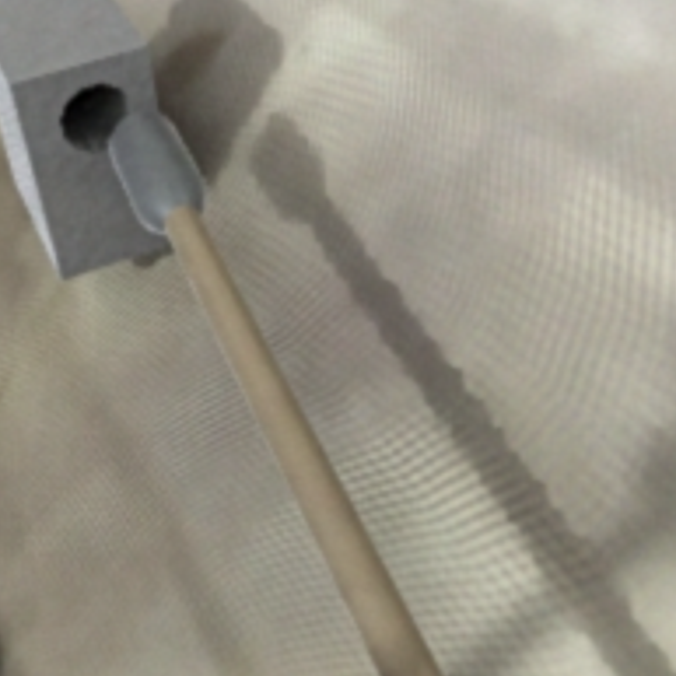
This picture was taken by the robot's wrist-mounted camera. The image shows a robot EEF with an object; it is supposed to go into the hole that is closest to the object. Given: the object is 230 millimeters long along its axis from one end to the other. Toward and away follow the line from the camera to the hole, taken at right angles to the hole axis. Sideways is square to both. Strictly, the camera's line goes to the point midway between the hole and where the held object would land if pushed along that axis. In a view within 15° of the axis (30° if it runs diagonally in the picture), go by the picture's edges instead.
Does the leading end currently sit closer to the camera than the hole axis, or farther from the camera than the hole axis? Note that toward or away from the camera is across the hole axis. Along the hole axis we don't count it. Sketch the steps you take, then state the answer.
Leading end at (142, 141), hole at (97, 118)
Gap along the axis ≈ 10.2 mm
Pushed straight in, it lands at (126, 117)
Its miss has a component of 14.6 px farther from the camera
Scale that way ≈ 4.23 px/mm
Offset = 14.6 / 4.23 = 3.5 mm
=> Farther
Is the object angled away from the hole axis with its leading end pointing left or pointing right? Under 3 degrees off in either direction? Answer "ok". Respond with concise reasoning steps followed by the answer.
Leading end at (142, 141)
50 mm back along its center line: (220, 297)
If it were straight, that would be at (237, 287)
The difference has a component of 19.9 px left
At about 6.03 px/mm, that's 19.9 / 6.03 = 3.3 mm
Its back end leans asin(3.3 / 50) = 4° that way, so its leading end points right
=> Right
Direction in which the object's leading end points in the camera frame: [-0.32, -0.63, 0.70]
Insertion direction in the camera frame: [-0.38, -0.60, 0.70]
